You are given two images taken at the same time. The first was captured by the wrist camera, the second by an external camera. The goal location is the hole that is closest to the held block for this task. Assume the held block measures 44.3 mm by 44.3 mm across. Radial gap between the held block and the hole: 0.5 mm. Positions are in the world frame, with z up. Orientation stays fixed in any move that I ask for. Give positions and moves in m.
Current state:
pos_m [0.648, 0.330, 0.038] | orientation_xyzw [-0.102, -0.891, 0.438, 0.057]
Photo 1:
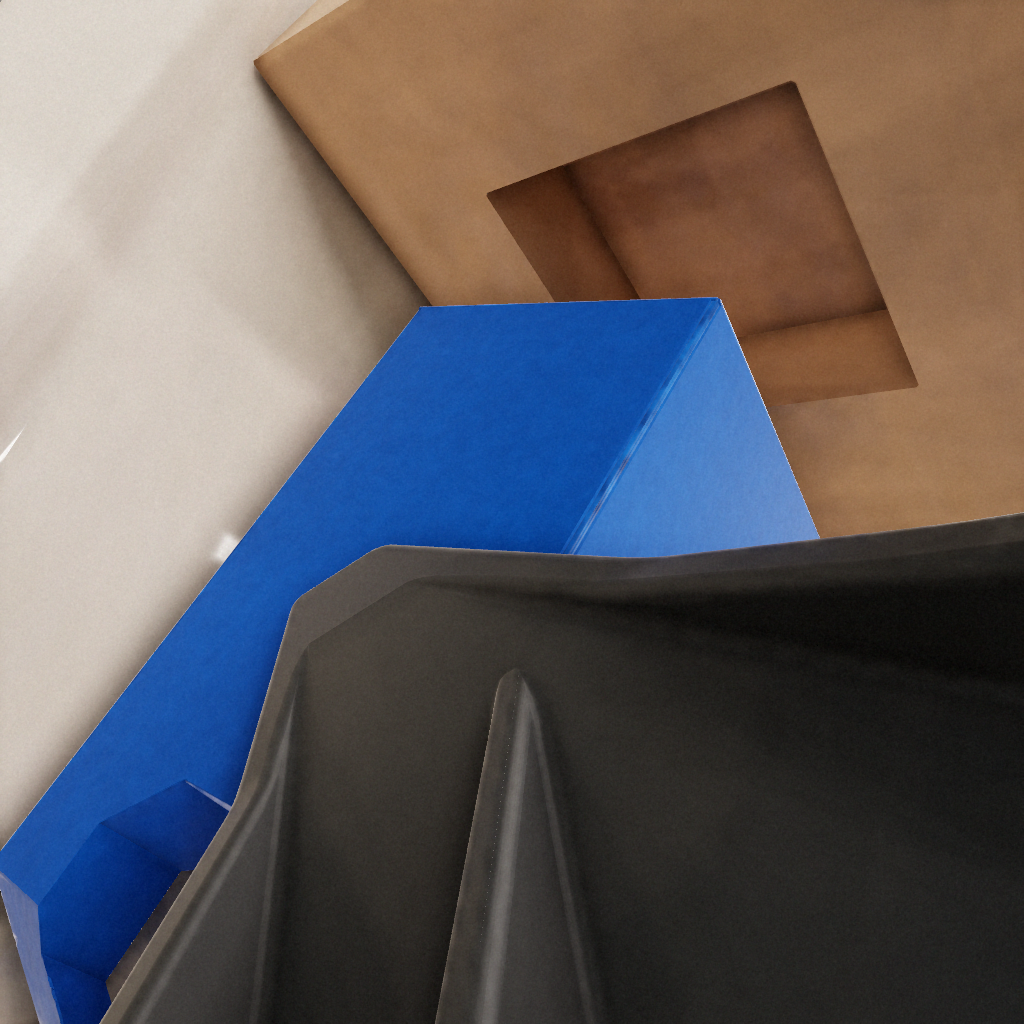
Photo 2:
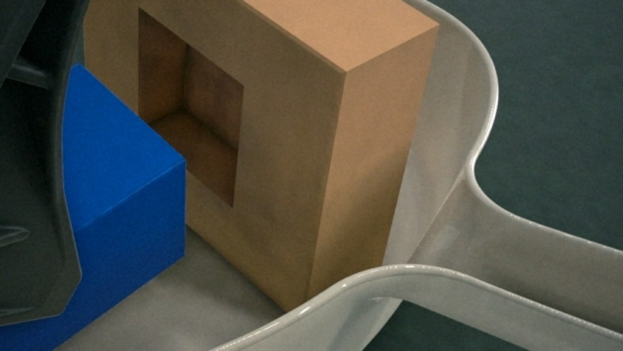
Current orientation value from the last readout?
[-0.102, -0.891, 0.438, 0.057]
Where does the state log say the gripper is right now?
[0.648, 0.330, 0.038]
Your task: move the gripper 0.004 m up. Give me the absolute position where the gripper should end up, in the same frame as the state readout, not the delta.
[0.648, 0.330, 0.042]
